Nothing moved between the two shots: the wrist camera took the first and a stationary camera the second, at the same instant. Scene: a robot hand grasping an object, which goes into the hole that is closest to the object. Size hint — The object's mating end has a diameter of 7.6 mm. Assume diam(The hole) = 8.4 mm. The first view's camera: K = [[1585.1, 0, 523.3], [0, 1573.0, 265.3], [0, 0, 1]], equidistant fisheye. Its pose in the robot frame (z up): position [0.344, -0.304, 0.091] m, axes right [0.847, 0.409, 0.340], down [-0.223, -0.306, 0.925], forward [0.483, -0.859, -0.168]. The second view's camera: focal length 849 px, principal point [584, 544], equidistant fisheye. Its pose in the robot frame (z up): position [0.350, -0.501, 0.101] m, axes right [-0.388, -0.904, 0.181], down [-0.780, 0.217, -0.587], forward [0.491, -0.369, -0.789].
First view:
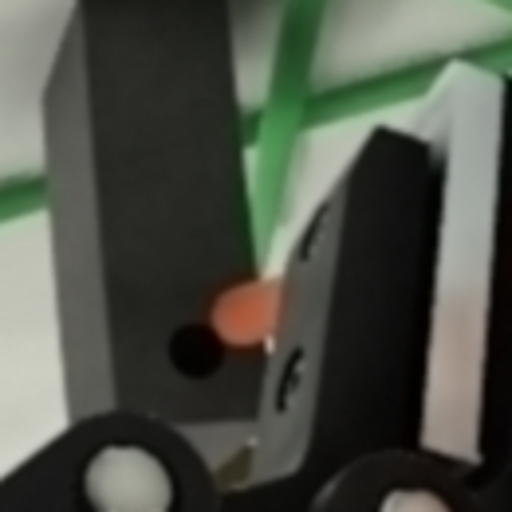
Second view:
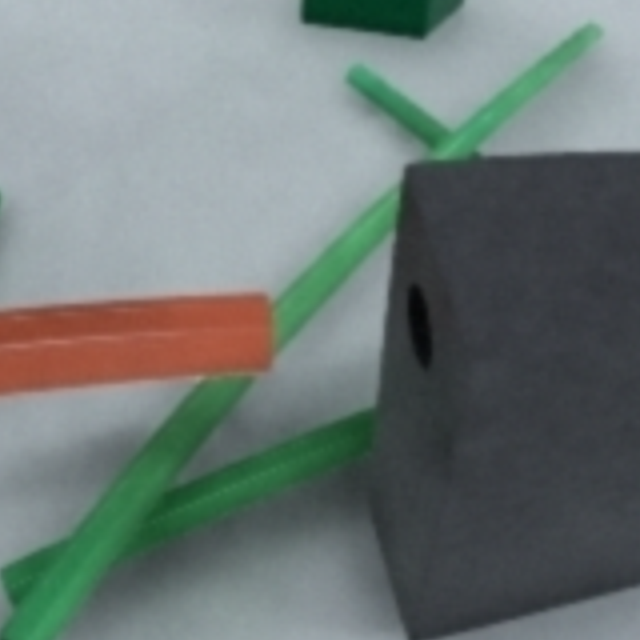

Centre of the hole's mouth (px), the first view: [196, 350]
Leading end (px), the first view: [240, 316]
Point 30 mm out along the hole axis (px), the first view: [248, 290]
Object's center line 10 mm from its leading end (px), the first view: [260, 311]
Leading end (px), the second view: [265, 332]
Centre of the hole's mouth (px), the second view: [419, 326]
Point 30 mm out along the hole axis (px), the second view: [101, 386]
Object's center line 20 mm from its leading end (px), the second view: [52, 349]
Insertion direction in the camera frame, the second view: [0.90, -0.22, 0.37]
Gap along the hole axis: 14.3 mm
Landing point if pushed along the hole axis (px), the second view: [410, 308]
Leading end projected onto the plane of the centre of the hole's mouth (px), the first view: [215, 343]

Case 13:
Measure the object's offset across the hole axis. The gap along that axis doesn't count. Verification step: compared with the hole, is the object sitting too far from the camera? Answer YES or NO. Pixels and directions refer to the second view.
YES

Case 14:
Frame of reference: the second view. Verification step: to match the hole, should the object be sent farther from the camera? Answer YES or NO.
NO

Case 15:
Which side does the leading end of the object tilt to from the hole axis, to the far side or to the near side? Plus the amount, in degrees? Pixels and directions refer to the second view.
Far side, 10°

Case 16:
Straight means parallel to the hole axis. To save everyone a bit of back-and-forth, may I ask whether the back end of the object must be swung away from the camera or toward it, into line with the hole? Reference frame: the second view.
Away

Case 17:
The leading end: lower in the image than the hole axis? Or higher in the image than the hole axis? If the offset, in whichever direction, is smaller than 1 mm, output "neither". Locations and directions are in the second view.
Higher

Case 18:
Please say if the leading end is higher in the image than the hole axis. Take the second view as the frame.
Yes

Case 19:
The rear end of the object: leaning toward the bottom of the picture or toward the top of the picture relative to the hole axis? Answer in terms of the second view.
Up
